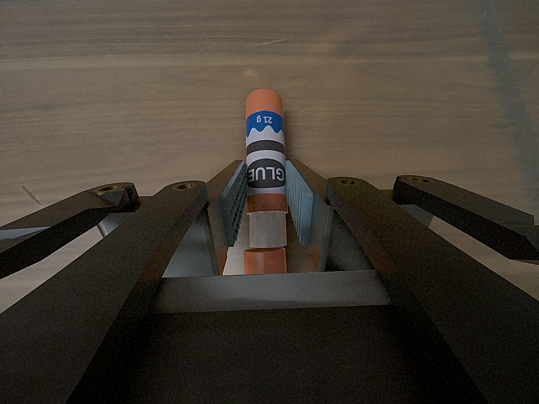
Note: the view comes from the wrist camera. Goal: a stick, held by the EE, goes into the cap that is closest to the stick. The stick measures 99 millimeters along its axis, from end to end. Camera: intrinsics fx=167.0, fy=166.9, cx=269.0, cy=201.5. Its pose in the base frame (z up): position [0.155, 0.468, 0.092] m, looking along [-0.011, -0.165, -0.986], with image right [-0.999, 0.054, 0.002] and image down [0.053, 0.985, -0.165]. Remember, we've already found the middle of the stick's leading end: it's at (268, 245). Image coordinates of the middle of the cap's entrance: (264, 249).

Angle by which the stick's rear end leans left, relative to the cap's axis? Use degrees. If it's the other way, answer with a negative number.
-1

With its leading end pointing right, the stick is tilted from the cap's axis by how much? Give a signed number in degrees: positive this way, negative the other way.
-1

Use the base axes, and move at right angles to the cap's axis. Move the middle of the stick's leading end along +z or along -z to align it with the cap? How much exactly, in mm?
Hard to tell from this view: probably between 15.0 mm -z and 8.0 mm +z. A closer look or another angle would help.

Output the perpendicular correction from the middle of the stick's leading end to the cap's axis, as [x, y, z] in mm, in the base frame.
[2.6, 0.0, -1.5]

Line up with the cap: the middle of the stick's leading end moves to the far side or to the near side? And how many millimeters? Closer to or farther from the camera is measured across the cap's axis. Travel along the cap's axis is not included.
Unclear from this view: somewhere between 14.0 mm to the near side and 9.0 mm to the far side. I'd look again from closer, or from another side.

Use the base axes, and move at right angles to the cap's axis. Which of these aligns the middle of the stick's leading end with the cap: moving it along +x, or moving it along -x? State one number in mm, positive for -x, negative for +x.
-2.6

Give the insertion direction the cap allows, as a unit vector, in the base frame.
[0.00, 1.00, 0.00]
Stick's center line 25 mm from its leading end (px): (267, 205)
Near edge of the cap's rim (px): (264, 251)
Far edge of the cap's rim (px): (264, 247)
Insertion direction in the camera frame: [0.05, 0.98, -0.17]
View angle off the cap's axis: 84 deg
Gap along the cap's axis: 2.3 mm
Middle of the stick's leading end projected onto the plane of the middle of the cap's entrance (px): (268, 249)
